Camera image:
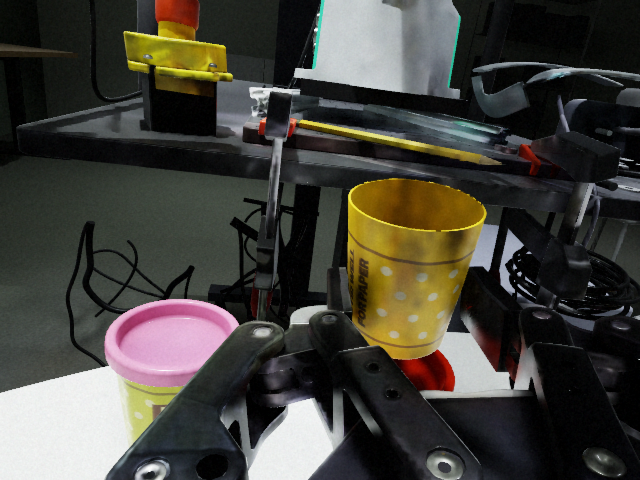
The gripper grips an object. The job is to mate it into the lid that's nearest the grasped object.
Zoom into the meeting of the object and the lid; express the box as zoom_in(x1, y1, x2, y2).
zoom_in(180, 100, 560, 480)
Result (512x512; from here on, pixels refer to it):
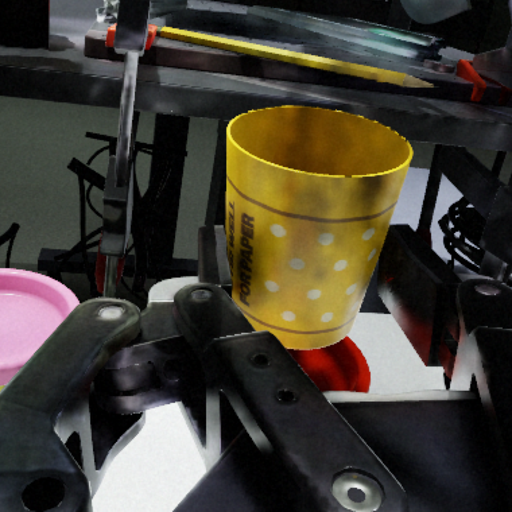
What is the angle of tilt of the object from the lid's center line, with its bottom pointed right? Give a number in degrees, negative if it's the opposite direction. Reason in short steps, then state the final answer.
Bottom at (289, 309)
50 mm back along its center line: (315, 155)
If it were straight, that would be at (325, 149)
The difference has a component of 8.2 px left
At about 3.9 px/mm, that's 8.2 / 3.9 = 2.1 mm
Its tail end leans asin(2.1 / 50) = 2° that way, so its bottom points right
Answer: 2
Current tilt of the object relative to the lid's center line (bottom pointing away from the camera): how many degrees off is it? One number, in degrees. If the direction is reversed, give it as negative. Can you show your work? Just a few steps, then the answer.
Bottom at (289, 309)
50 mm back along its center line: (315, 155)
If it were straight, that would be at (325, 149)
The difference has a component of 6.2 px closer to the camera
At about 1.04 px/mm, that's 6.2 / 1.04 = 6.0 mm
Its tail end leans asin(6.0 / 50) = 7° that way, so its bottom points farther from the camera
Answer: 7
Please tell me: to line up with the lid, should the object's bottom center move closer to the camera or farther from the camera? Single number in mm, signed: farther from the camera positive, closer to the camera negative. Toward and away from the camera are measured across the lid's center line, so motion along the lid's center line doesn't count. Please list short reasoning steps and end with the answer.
Bottom at (289, 309), lid at (282, 351)
Gap along the axis ≈ 9.9 mm
Pushed straight in, it lands at (283, 336)
Its miss has a component of 14.1 px farther from the camera
Scale that way ≈ 1.93 px/mm
Offset = 14.1 / 1.93 = 7.3 mm
Answer: -7.3
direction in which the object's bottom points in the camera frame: [-0.05, 0.89, 0.46]
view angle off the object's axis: 52°
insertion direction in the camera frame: [-0.13, 0.92, 0.36]
